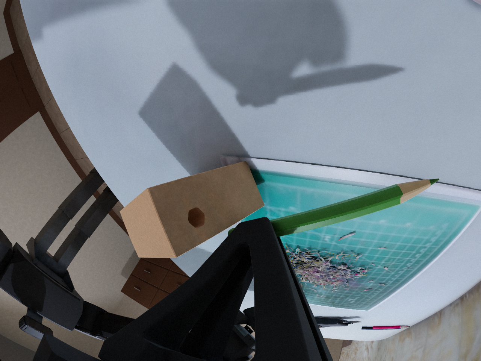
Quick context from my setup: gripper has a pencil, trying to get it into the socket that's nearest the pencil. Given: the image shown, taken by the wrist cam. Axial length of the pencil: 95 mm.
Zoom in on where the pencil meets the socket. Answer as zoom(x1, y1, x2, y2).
zoom(170, 170, 300, 300)
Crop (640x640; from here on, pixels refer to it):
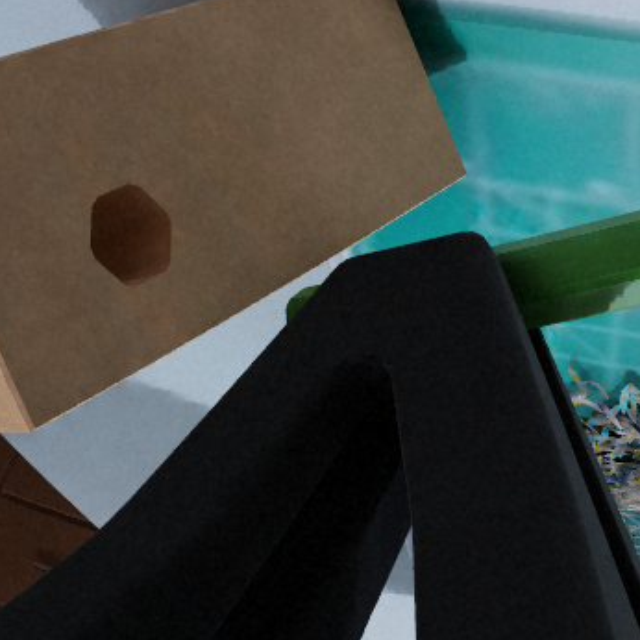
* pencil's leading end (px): (304, 328)
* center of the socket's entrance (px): (131, 234)
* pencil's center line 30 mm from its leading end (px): (602, 267)
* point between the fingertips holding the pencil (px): (438, 284)
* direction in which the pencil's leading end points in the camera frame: [-0.85, 0.28, 0.44]
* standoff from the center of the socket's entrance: 15.1 mm
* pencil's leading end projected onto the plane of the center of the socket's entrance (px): (209, 343)
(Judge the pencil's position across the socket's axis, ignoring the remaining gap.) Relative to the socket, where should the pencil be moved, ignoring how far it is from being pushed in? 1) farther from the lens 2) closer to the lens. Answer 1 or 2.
2
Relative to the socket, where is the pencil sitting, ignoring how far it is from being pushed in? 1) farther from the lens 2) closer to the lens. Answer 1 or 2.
1
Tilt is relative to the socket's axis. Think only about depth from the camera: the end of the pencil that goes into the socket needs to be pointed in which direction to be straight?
Away from the camera
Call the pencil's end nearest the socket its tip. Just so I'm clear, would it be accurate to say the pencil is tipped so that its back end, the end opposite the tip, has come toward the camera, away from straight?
No
